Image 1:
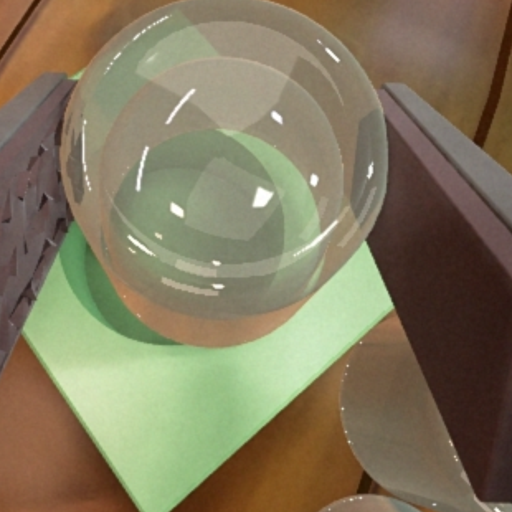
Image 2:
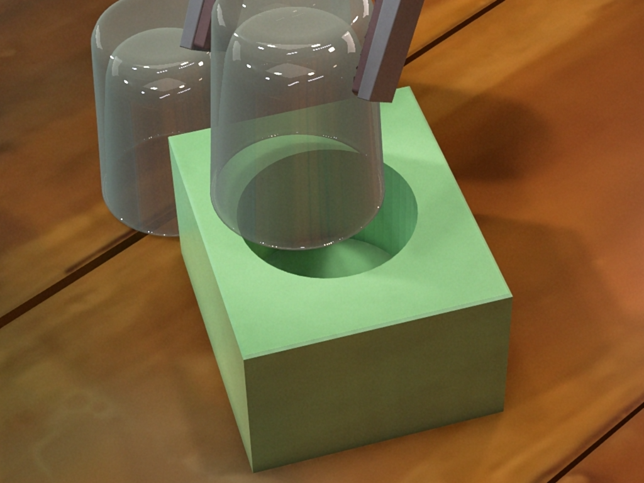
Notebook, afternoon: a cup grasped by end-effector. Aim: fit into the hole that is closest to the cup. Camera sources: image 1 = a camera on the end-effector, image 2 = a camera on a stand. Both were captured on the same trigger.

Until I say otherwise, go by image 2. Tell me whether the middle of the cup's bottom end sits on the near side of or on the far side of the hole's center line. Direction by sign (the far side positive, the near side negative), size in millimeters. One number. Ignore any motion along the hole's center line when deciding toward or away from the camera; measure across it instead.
5

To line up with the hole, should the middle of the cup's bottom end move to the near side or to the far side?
near side

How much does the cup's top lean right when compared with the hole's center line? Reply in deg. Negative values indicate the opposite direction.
1

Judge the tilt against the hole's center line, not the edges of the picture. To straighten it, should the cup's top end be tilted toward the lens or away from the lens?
Toward the lens, 2 degrees.

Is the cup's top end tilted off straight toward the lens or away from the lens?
Away from the lens, 2 degrees.

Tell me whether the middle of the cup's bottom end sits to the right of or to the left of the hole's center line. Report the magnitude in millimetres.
8 mm left

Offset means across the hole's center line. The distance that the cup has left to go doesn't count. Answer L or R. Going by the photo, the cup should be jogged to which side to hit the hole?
R

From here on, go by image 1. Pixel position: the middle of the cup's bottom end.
(214, 229)

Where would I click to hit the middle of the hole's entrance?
(171, 226)

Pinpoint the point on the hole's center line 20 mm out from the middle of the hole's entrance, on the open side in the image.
(168, 203)

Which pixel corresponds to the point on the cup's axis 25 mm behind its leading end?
(217, 204)

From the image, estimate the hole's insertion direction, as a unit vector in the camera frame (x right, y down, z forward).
[-0.03, 0.36, 0.93]

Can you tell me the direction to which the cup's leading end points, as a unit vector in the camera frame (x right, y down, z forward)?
[-0.03, 0.33, 0.94]

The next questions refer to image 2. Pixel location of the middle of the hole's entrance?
(327, 211)

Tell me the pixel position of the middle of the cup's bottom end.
(297, 190)

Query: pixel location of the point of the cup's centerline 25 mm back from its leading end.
(295, 123)

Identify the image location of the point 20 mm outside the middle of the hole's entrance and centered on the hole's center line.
(325, 160)

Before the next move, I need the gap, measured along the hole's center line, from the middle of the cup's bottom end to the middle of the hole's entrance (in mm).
4

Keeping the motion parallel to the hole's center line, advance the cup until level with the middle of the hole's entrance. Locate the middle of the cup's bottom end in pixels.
(298, 199)

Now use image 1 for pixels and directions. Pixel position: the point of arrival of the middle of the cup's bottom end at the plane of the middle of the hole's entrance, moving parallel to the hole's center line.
(214, 232)

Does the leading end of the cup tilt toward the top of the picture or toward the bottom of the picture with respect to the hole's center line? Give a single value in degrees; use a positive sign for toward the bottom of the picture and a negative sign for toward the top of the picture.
-2

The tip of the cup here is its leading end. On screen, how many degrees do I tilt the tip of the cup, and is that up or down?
2°, down

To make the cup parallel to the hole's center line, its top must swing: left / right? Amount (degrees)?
0 degrees
